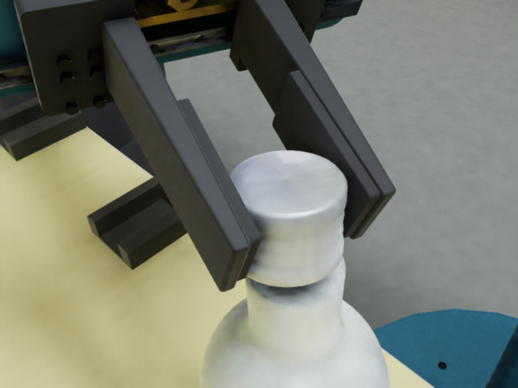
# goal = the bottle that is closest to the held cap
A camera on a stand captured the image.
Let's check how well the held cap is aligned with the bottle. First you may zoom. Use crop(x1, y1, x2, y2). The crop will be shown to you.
crop(190, 130, 400, 340)
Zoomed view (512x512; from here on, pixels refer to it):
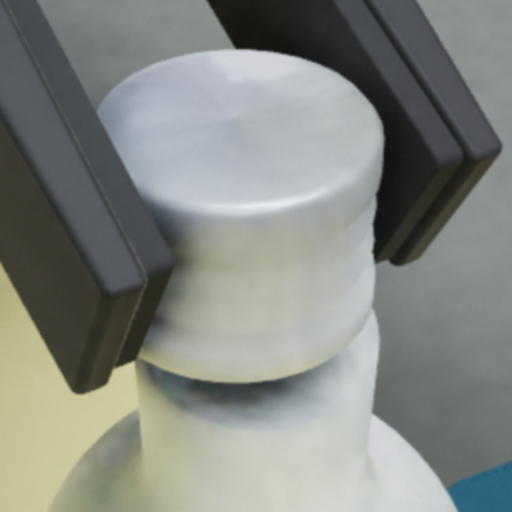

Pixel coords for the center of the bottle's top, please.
(255, 331)

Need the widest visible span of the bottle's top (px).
246

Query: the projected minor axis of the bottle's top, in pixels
190

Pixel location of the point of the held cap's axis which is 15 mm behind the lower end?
(234, 180)

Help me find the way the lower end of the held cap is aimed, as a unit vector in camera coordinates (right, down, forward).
[0.04, 0.83, 0.56]

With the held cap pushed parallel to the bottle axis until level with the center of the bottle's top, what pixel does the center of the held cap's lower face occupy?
(235, 334)

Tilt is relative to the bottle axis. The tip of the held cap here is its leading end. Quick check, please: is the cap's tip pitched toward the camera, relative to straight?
Yes

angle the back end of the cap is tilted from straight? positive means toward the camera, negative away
-8°

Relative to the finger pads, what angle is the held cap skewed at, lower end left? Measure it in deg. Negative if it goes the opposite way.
0

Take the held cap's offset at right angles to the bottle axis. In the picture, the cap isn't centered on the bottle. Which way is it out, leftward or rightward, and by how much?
Leftward, 2.1 mm

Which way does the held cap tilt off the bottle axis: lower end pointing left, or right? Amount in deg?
0 degrees

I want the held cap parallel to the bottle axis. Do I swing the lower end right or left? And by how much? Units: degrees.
0 degrees

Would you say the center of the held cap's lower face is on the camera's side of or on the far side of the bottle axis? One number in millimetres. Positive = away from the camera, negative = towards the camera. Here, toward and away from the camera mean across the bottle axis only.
-0.4
